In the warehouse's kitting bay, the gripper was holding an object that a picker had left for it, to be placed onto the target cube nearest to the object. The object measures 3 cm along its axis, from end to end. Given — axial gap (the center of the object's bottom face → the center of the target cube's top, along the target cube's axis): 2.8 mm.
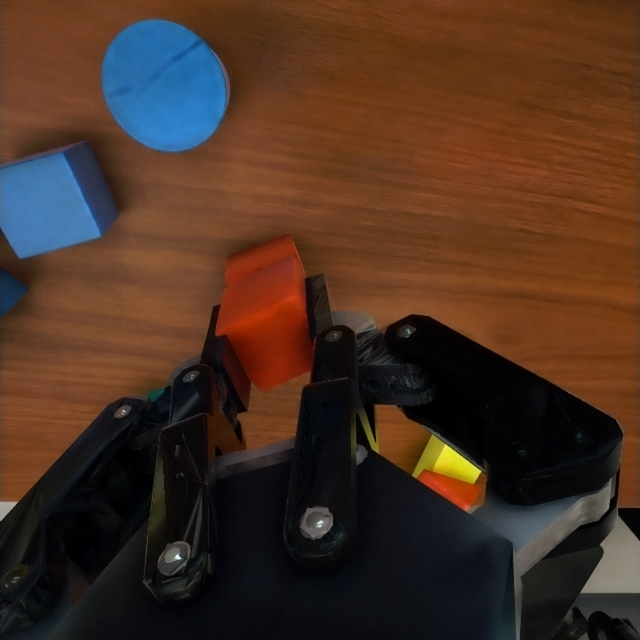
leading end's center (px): (277, 301)
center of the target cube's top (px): (274, 301)
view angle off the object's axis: 30°
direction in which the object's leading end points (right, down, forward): [-0.08, -0.54, 0.84]
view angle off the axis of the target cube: 25°
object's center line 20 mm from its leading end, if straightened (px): (281, 325)
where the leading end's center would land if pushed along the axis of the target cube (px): (277, 298)
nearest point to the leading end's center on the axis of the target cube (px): (275, 304)
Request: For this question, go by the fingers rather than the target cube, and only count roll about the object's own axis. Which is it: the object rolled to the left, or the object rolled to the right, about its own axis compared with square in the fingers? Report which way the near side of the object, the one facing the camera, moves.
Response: left
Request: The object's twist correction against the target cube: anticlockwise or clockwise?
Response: The twist correction is clockwise.
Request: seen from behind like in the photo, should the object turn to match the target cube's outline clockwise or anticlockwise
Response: clockwise
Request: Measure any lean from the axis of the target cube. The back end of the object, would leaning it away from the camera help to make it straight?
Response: No
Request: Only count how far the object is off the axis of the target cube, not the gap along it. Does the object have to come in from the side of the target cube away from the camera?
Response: No
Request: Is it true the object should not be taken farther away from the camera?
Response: No
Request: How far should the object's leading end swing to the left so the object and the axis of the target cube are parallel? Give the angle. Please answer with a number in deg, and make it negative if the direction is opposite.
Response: +5
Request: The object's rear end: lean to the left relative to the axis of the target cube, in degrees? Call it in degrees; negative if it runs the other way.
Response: +5
